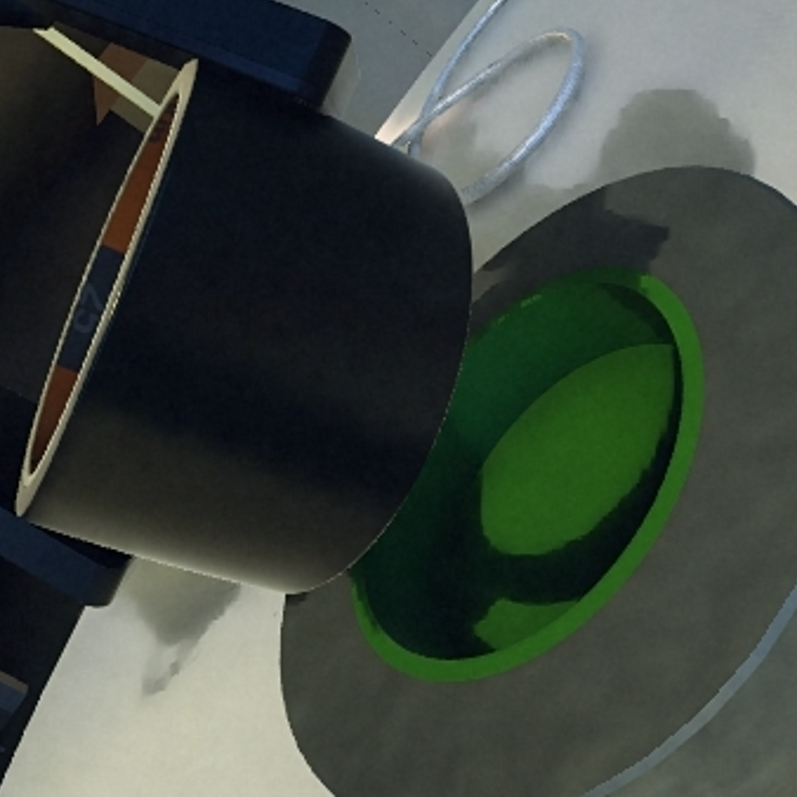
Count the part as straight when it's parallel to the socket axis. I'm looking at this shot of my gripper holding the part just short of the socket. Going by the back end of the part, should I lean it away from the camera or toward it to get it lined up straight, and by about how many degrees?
Away from the camera, 4°
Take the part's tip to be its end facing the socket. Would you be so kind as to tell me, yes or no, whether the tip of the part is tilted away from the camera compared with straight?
Yes
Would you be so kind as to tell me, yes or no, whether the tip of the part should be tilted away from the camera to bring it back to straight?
No
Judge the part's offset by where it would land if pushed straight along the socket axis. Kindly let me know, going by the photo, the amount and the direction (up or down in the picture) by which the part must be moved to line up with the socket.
Up, 2.7 mm
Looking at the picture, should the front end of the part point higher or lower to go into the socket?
lower
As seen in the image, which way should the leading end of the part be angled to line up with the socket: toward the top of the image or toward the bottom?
bottom
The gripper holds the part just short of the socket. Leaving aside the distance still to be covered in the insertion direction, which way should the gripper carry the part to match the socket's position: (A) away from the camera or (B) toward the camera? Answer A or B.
A
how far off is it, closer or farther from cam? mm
closer, 3.2 mm
